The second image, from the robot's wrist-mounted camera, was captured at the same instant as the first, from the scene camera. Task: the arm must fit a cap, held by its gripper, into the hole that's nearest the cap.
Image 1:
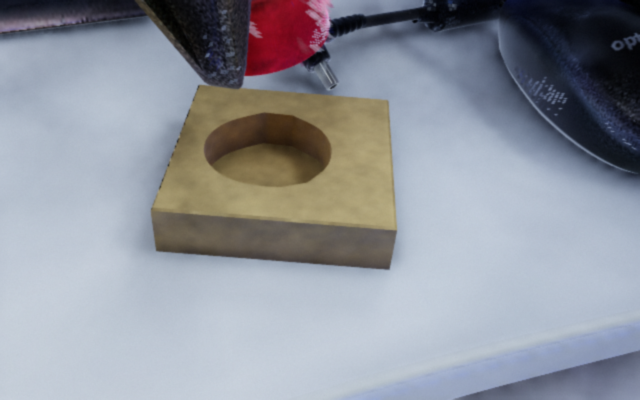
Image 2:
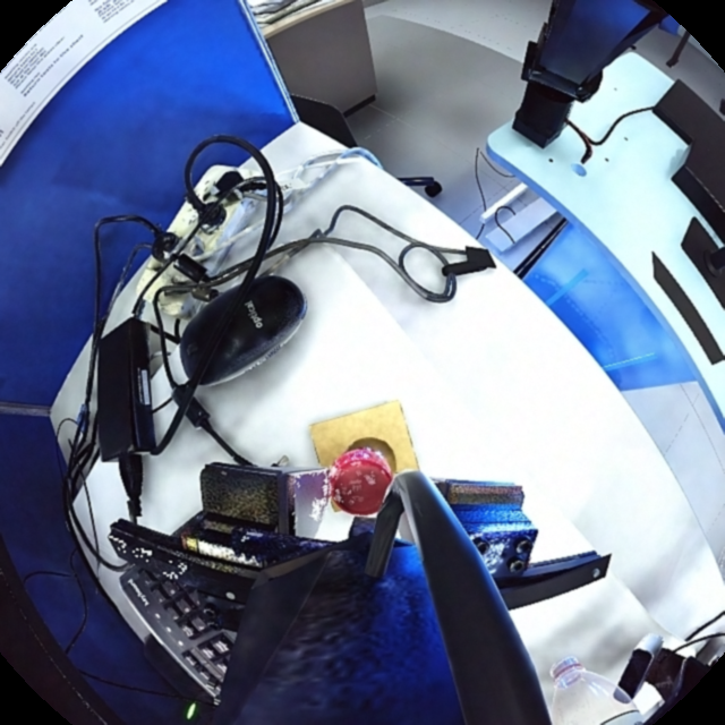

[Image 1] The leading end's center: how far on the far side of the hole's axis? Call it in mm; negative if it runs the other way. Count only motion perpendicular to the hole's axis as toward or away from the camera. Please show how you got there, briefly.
Leading end at [271, 42], hole at [269, 147]
Gap along the axis ≈ 31.6 mm
Pushed straight in, it lands at [269, 146]
Its miss has a component of 1.1 px farther from the camera
Scale that way ≈ 2.08 px/mm
Offset = 1.1 / 2.08 = 0.5 mm
Answer: 0.5

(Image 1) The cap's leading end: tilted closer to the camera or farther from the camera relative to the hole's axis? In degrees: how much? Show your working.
If it were straight, the cap would be seen about 64° from end-on
It's seen about 61° from end-on
Its back end leans 64 - 61 = 3° closer to the camera, so its leading end points farther from the camera
Answer: farther, 3 degrees

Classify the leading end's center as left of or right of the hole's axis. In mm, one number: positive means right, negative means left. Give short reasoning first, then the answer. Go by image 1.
Leading end at [271, 42], hole at [269, 147]
Gap along the axis ≈ 31.6 mm
Pushed straight in, it lands at [269, 146]
Its miss has a component of 0.2 px left
Scale that way ≈ 3.58 px/mm
Offset = 0.2 / 3.58 = 0.1 mm
Answer: -0.1

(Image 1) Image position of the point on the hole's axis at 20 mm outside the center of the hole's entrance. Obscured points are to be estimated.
[271, 84]

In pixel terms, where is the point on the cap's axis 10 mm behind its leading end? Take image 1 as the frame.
[262, 5]

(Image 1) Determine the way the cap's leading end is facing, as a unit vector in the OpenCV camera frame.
[0.16, 0.71, 0.69]

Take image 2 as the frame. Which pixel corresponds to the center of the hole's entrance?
[369, 464]

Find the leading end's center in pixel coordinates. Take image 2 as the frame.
[360, 474]

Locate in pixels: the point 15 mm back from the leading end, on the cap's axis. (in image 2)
[360, 485]

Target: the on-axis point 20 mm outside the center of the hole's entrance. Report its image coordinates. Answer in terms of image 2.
[364, 470]

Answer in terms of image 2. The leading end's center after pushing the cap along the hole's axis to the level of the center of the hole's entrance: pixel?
[368, 464]
